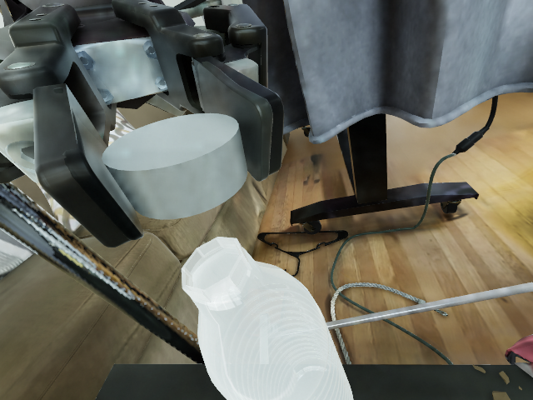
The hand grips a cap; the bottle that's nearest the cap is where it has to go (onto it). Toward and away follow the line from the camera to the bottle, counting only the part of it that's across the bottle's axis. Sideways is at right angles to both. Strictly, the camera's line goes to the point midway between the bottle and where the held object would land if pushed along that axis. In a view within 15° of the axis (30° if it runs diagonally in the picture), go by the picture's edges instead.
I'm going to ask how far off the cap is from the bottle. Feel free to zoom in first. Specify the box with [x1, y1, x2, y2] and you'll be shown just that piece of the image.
[40, 30, 370, 360]
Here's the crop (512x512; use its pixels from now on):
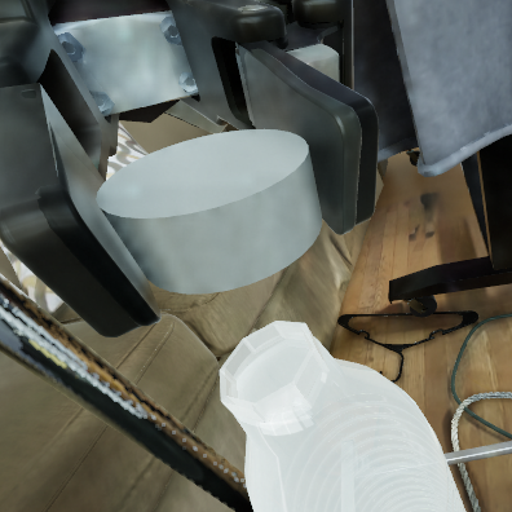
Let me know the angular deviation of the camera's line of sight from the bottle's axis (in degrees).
50 deg
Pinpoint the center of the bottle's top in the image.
[266, 359]
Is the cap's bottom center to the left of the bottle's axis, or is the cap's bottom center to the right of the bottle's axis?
right
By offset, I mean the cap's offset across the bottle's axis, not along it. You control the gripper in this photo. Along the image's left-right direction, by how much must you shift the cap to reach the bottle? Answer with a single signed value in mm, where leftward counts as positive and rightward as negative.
+8.9 mm
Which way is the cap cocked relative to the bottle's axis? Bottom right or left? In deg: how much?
left, 8 deg
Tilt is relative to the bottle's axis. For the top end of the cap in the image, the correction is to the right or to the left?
left
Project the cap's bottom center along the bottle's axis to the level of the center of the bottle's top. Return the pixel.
[311, 352]
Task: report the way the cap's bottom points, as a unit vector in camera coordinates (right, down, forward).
[0.11, 0.77, 0.63]
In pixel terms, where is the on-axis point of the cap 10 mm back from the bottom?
[213, 176]
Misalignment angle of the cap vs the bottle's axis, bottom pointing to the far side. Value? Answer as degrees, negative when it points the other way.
10
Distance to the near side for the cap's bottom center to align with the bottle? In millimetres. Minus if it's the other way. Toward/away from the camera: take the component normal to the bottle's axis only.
-7.3
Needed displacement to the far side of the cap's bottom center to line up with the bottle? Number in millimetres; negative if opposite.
7.3
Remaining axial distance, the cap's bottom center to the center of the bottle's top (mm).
32.6 mm
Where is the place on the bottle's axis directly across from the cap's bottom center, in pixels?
[180, 247]
